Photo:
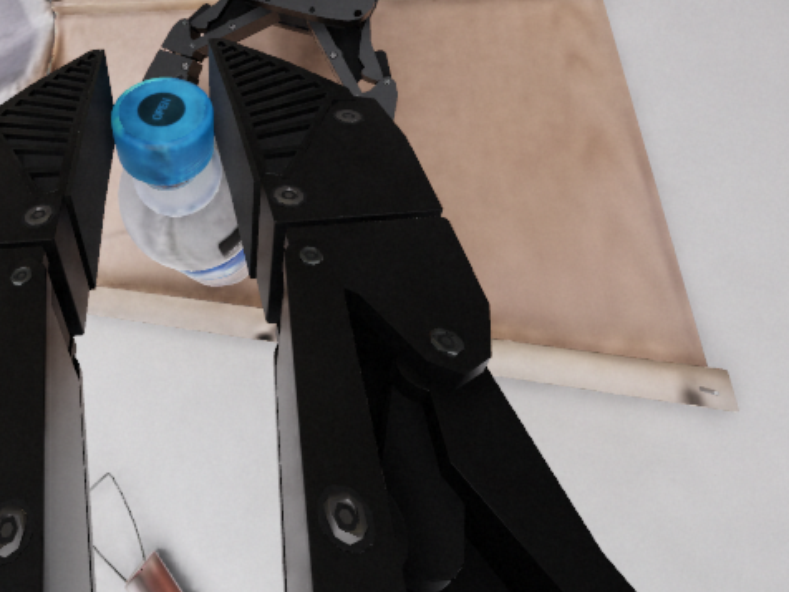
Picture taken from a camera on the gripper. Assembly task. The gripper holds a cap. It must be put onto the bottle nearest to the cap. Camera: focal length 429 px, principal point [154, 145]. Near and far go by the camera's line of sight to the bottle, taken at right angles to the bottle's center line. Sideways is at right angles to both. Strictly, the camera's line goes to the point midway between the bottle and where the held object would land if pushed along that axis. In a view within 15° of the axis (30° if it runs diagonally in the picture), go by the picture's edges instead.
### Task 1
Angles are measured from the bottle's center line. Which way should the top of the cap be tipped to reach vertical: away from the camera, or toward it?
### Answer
toward
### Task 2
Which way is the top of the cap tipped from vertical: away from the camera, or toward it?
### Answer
away
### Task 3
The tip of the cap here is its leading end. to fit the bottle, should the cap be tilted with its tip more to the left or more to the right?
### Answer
right
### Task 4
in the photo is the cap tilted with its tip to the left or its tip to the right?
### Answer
left
